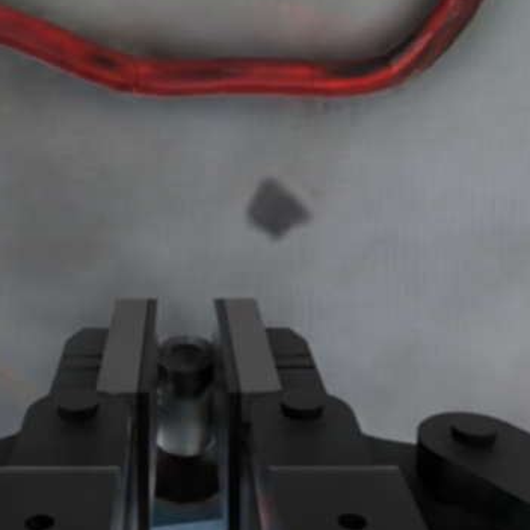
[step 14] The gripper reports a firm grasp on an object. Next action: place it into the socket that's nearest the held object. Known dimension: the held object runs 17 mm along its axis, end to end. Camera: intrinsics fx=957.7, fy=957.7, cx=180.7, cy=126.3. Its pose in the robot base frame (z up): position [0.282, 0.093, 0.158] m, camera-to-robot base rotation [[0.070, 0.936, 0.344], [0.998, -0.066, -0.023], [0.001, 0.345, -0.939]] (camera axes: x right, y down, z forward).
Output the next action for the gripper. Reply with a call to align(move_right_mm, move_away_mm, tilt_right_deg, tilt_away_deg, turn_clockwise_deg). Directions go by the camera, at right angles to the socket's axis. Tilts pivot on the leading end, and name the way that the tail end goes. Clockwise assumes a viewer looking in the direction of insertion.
align(-0.2, -5.5, 0, 1, 0)

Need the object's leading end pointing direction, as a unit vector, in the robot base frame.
[1.00, -0.07, -0.01]

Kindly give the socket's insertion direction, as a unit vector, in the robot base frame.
[1.00, -0.07, 0.00]
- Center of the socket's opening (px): [184, 472]
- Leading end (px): [185, 441]
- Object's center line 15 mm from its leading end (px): [185, 364]
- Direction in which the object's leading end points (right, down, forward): [0.00, 0.94, 0.35]
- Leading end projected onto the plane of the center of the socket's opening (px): [185, 449]
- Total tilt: 1°
